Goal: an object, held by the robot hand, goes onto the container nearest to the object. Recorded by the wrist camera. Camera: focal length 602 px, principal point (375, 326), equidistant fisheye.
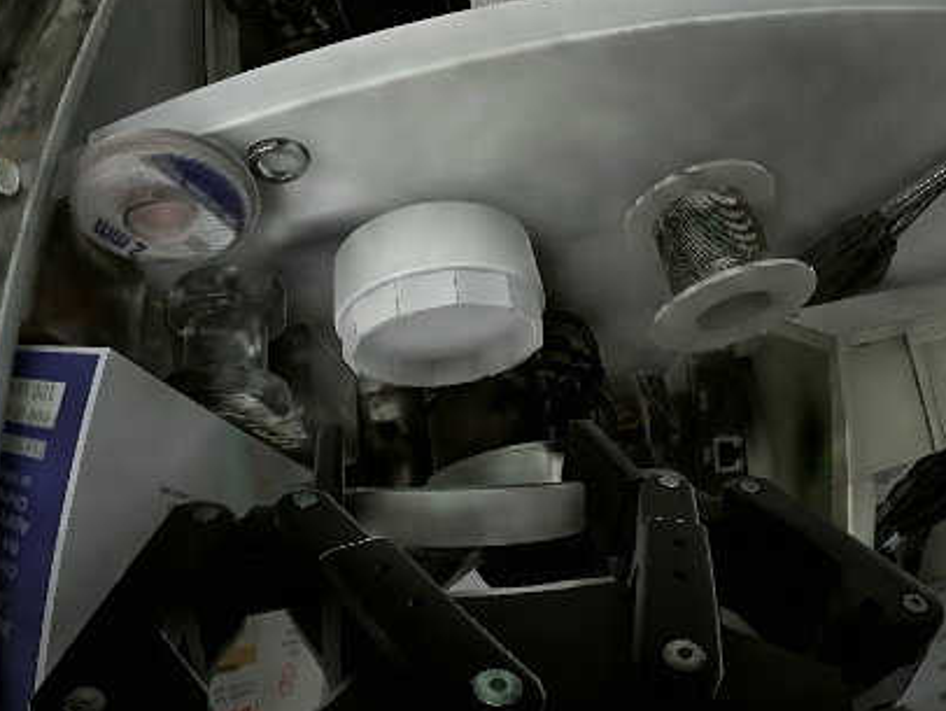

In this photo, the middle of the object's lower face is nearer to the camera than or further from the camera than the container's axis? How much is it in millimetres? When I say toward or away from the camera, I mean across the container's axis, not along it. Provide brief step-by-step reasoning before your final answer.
Leading end at (461, 486), container at (445, 351)
Gap along the axis ≈ 38.6 mm
Pushed straight on, it lands at (444, 351)
Its miss has a component of 0.5 px nearer to the camera
Scale that way ≈ 1.38 px/mm
Offset = 0.5 / 1.38 = 0.4 mm
=> 0.4 mm nearer

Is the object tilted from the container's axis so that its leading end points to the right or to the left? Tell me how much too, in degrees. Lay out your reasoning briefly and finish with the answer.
Leading end at (461, 486)
10 mm back along its center line: (461, 524)
If it were straight, that would be at (465, 524)
The difference has a component of 3.6 px to the left
At about 3.88 px/mm, that's 3.6 / 3.88 = 0.9 mm
Its back end leans asin(0.9 / 10) = 5° that way, so its leading end points to the right
=> 5° right

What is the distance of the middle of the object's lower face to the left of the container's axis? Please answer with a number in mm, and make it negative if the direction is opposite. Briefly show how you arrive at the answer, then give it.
Leading end at (461, 486), container at (445, 351)
Gap along the axis ≈ 38.6 mm
Pushed straight on, it lands at (444, 351)
Its miss has a component of 0.9 px to the left
Scale that way ≈ 3.54 px/mm
Offset = 0.9 / 3.54 = 0.3 mm
=> 0.3

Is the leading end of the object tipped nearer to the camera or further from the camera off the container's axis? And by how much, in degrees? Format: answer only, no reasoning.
12° nearer
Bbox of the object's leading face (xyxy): [338, 480, 584, 491]
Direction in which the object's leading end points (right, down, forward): [-0.01, -0.97, 0.24]
